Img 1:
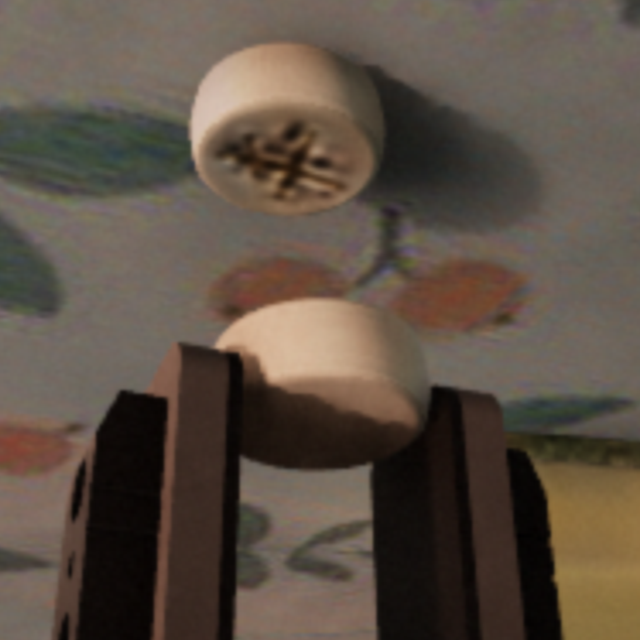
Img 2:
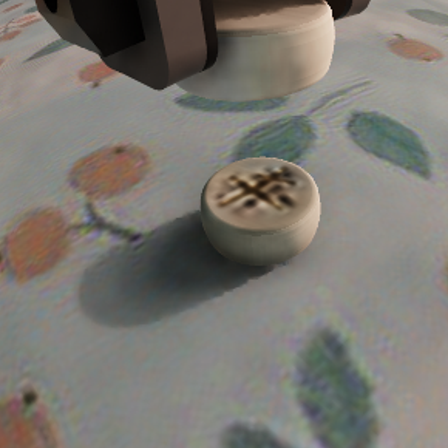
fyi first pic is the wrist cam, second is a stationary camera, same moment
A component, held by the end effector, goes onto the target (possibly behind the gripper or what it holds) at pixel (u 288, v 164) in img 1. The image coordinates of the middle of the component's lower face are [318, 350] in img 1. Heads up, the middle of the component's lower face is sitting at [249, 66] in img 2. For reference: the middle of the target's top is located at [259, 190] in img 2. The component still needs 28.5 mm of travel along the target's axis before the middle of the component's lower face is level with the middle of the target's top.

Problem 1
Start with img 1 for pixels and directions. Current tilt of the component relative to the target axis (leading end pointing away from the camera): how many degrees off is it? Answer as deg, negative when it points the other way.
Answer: 1
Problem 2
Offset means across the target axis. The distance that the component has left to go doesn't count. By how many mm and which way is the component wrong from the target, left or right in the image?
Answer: 3.5 mm right
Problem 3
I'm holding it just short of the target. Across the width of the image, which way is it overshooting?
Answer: To the right.
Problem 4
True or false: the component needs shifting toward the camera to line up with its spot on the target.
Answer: False
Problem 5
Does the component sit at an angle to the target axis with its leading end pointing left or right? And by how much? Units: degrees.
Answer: Left, 1°
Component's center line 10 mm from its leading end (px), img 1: [320, 428]
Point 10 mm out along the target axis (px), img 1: [288, 228]
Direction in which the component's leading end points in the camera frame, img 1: [-0.05, -0.87, 0.50]
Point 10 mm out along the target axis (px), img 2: [256, 149]
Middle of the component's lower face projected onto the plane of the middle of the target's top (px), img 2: [259, 203]
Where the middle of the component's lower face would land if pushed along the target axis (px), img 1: [316, 155]
